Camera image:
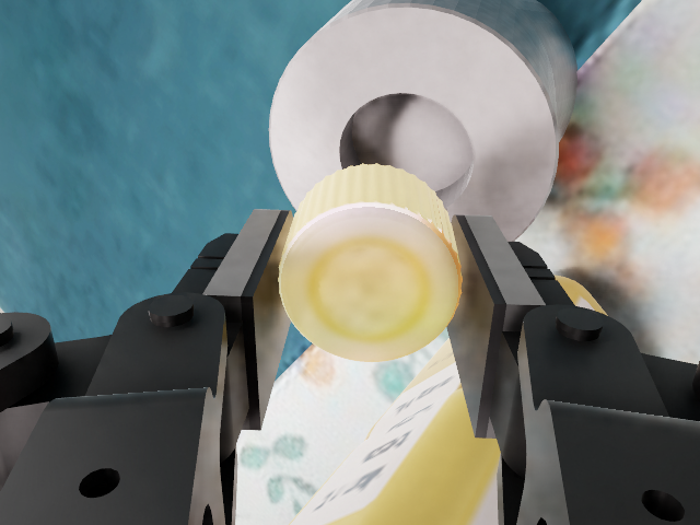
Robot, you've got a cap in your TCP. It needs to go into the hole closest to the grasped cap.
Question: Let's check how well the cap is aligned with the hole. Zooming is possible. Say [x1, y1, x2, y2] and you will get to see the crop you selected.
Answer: [220, 60, 540, 380]
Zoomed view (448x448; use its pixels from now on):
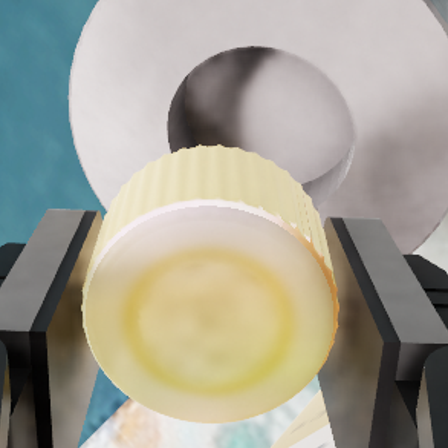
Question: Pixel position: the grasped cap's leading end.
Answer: [211, 253]
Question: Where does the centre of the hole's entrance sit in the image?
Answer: [258, 139]
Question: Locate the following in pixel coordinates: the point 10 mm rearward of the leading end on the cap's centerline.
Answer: [209, 286]
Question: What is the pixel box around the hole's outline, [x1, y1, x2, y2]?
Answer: [167, 46, 354, 220]
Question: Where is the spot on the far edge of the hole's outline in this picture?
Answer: [228, 213]
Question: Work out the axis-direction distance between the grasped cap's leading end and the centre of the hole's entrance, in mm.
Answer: 31.6
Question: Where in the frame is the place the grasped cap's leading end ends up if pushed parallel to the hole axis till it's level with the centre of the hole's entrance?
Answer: [254, 148]
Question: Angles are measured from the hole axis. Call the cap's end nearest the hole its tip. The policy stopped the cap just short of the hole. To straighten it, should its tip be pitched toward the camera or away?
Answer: Its tip should be pitched toward the camera.
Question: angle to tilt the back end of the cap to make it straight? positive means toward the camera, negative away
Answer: -13°
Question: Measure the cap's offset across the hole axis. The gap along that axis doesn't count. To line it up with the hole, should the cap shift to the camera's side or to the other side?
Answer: the camera's side
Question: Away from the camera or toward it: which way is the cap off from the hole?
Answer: away
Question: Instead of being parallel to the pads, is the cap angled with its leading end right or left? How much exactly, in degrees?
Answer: 1 degree right
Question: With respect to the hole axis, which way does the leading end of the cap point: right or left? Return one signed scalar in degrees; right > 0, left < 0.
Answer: -8
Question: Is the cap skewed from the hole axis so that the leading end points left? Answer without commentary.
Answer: yes
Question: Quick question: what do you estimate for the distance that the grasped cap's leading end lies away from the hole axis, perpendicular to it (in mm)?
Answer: 1.8
